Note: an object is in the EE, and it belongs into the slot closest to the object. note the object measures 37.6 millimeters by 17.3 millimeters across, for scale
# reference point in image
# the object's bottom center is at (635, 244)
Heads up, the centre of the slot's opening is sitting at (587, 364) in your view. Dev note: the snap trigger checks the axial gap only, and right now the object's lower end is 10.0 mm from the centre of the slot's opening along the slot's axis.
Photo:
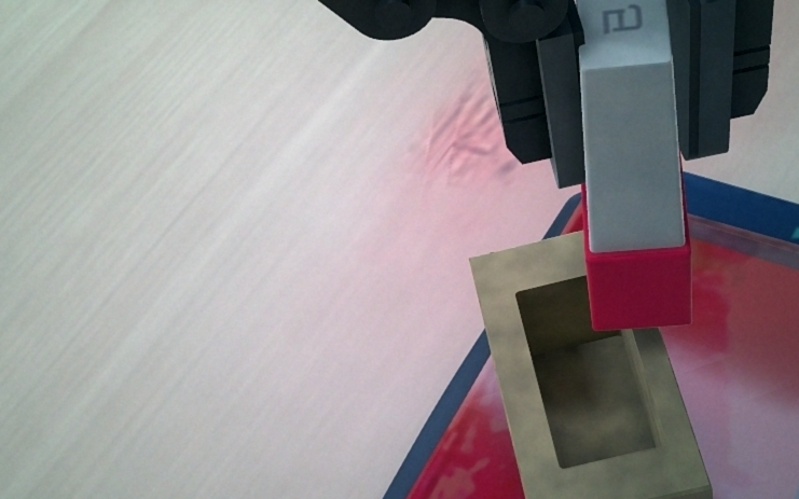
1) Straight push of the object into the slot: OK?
Not yet. Twist the object 10.8° counterclockwise, as seen from its back end. Move the object 0.0115 m left and 0.0182 m to the near side. Then push it straight in.
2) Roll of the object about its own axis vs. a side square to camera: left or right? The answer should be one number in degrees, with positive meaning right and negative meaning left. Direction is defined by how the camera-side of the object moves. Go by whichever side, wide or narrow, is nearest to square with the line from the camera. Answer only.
0.8
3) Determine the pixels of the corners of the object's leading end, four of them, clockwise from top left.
(583, 170), (675, 162), (692, 326), (592, 332)
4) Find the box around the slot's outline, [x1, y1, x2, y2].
[514, 268, 668, 469]
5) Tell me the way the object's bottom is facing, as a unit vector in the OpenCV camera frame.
[0.17, 0.60, 0.78]
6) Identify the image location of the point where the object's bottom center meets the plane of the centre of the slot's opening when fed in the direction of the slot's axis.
(639, 276)
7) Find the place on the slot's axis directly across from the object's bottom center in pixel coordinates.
(582, 334)
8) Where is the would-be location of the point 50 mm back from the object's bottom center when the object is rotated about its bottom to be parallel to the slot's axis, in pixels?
(615, 51)
